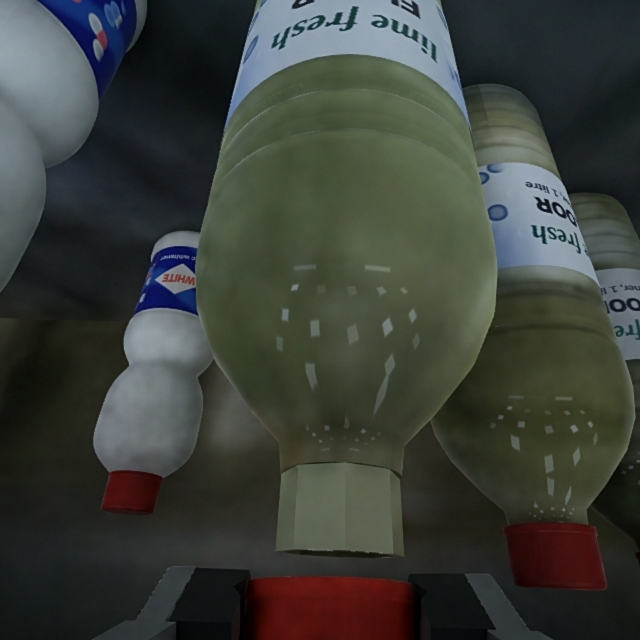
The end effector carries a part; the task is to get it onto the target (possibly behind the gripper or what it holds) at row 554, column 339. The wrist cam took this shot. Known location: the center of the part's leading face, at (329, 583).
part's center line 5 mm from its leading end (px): (328, 616)
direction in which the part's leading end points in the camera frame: [0.02, -0.82, 0.58]
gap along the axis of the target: 5.0 mm
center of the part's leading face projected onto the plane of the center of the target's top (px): (329, 553)
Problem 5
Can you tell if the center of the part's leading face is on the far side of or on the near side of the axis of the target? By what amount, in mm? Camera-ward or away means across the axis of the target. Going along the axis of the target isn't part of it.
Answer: Unclear from this view: probably between 10.0 mm to the near side and 4.0 mm to the far side. I'd look again from closer, or from another side.
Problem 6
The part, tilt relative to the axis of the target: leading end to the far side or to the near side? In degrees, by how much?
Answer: 4 degrees to the far side
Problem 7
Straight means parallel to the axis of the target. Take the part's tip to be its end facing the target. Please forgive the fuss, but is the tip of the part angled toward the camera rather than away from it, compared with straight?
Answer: No
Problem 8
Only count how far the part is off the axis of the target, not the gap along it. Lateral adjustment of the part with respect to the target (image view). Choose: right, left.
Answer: Right
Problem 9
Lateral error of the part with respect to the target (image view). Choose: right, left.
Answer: Left
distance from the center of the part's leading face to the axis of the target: 3.1 mm
